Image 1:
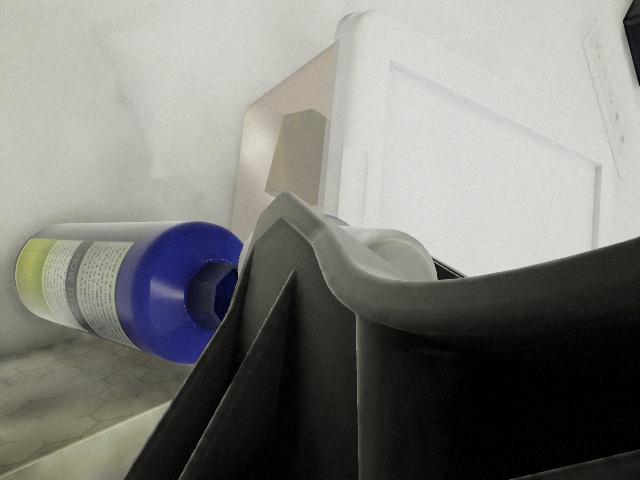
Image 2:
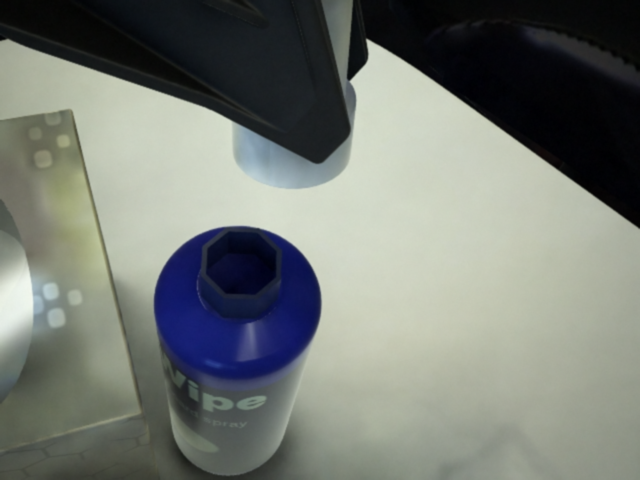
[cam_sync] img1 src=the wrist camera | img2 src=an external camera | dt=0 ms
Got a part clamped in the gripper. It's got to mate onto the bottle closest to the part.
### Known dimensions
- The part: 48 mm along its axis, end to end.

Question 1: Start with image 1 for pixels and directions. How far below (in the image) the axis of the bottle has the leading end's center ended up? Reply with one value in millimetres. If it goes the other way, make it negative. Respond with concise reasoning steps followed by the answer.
Leading end at [290, 269], bottle at [240, 299]
Gap along the axis ≈ 37.4 mm
Pushed straight on, it lands at [210, 263]
Its miss has a component of 32.4 px toward the top of the picture
Scale that way ≈ 3.2 px/mm
Offset = 32.4 / 3.2 = 10.1 mm
Answer: -10.1

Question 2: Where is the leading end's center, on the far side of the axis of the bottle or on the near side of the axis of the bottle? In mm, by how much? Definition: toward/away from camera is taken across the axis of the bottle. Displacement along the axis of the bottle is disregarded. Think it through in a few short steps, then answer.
Image 1: leading end at [290, 269], bottle at [240, 299]
Image 2: leading end at [291, 150], bottle at [241, 262]
Let g be the gap along the axis, d the offset away from image 1's camera, and s the offset downward in image 1
s ≈ -10.1 mm
In image 1 it looks 11.3 mm out along the axis: 0.59 g + 0.81 d + 0.04 s = 11.3
In image 2 it looks 28.2 mm out along the axis: 0.45 g - 0.9 d = 28.2
Solving: g = 37.3 mm, d = -12.7 mm
Answer: 12.7 mm to the near side

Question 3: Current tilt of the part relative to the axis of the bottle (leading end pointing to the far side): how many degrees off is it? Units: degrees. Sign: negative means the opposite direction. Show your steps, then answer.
Leading end at [290, 269]
10 mm back along its center line: [306, 273]
If it were straight, that would be at [316, 271]
The difference has a component of 8.3 px to the near side
At about 2.99 px/mm, that's 8.3 / 2.99 = 2.8 mm
Its rear end leans asin(2.8 / 10) = 16° that way, so its leading end points to the far side
Answer: 16

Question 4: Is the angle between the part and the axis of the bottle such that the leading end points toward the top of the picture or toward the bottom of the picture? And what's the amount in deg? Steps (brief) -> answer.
Leading end at [290, 269]
10 mm back along its center line: [306, 273]
If it were straight, that would be at [316, 271]
The difference has a component of 2.7 px toward the bottom of the picture
At about 4.09 px/mm, that's 2.7 / 4.09 = 0.7 mm
Its rear end leans asin(0.7 / 10) = 4° that way, so its leading end points toward the top of the picture
Answer: 4° up
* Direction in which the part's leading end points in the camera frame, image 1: [-0.46, -0.04, 0.89]
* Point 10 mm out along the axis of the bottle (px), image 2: [242, 245]
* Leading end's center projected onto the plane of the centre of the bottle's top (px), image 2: [280, 224]
